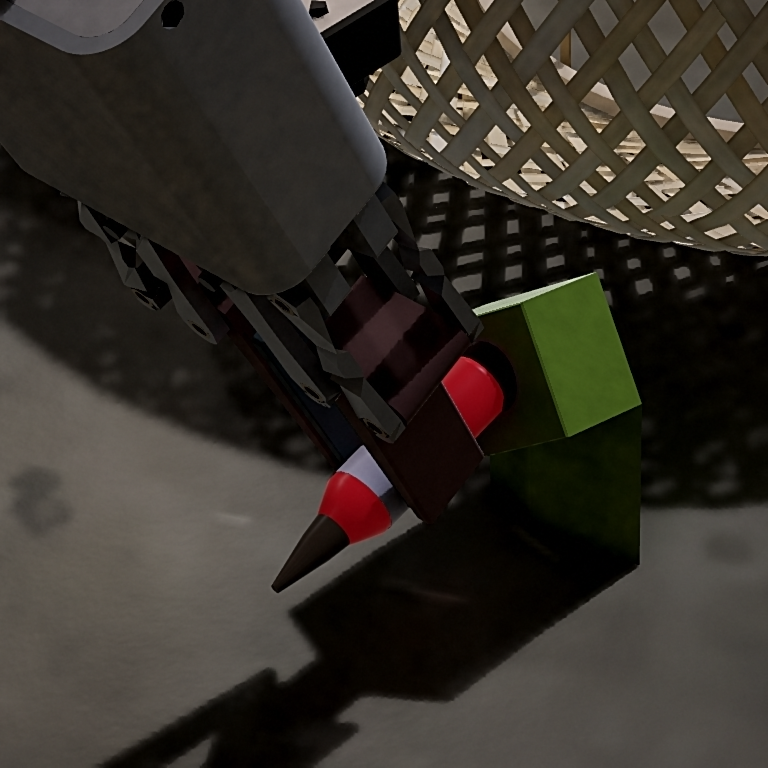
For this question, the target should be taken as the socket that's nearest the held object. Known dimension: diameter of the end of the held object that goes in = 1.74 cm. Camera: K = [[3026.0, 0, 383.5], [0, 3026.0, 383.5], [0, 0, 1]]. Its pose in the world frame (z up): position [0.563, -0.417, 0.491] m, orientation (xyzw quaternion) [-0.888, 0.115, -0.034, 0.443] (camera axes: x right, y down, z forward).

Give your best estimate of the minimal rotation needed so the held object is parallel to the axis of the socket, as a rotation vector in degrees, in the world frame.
[-15, 23, 0]

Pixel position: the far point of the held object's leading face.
x=462, y=383

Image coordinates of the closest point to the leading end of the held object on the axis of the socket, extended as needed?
x=477, y=382

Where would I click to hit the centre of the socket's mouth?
x=487, y=378

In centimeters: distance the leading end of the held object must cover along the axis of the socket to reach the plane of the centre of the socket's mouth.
0.3 cm

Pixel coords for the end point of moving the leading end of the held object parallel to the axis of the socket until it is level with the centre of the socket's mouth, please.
x=488, y=376

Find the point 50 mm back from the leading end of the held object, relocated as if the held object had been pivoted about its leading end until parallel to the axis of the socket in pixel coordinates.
x=331, y=443

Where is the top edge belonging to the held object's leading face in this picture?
x=455, y=354

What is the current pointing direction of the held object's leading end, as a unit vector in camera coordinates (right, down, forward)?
[0.65, -0.65, 0.39]

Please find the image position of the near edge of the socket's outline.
x=512, y=367

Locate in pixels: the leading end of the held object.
x=479, y=380

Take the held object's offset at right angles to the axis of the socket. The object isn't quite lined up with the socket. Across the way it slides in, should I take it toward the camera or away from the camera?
away

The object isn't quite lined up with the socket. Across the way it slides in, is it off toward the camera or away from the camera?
toward

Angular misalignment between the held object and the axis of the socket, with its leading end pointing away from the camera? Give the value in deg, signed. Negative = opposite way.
-18

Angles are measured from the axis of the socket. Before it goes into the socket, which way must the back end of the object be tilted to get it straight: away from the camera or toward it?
The back end must be tilted 18° toward the camera.

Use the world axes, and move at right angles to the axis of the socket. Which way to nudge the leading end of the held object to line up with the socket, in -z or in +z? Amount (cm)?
-z, 0.1 cm
